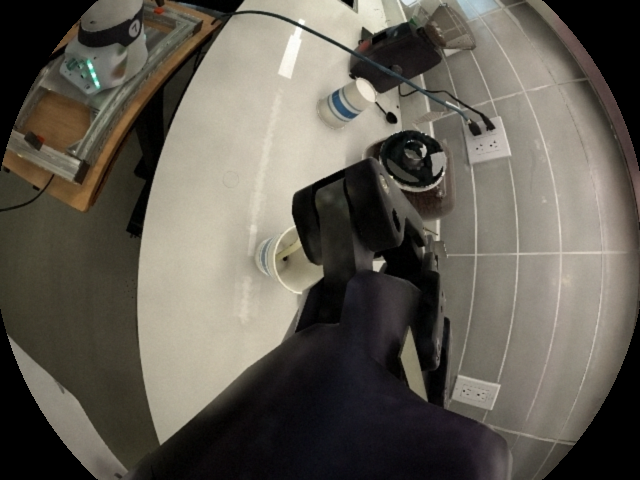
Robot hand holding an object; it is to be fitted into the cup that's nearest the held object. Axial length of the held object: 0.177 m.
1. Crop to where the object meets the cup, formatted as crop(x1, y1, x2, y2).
crop(230, 160, 370, 300)
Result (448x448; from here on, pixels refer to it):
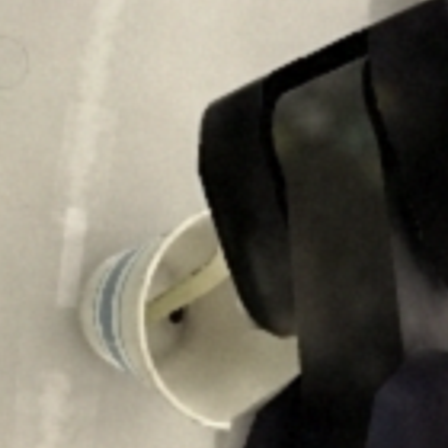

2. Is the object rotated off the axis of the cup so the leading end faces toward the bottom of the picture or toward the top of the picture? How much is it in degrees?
Can't tell exactly from this view: probably between 32° up and 11° down. I'd look again from closer, or from another side.

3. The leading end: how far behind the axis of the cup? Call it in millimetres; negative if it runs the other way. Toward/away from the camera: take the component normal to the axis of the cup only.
-1.0

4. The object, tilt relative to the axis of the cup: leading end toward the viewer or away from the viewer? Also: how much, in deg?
Can't tell exactly from this view: somewhere between 18° toward and 25° away. I'd look again from closer, or from another side.

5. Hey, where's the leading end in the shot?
[243, 315]

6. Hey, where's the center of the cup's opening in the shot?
[243, 317]

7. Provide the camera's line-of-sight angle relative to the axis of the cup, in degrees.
31°

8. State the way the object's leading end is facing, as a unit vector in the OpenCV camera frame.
[-0.56, 0.10, 0.82]

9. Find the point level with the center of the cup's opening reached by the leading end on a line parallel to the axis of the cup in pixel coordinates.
[241, 315]
